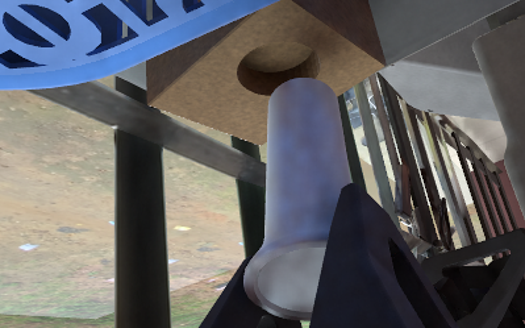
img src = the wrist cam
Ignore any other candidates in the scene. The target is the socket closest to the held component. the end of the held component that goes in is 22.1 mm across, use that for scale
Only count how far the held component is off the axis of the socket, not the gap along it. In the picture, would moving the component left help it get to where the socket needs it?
Yes

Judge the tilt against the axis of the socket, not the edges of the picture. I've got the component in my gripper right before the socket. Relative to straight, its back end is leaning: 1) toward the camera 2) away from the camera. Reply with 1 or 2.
1

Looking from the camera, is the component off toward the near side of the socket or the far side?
Near side

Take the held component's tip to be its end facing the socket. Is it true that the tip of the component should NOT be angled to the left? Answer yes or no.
no
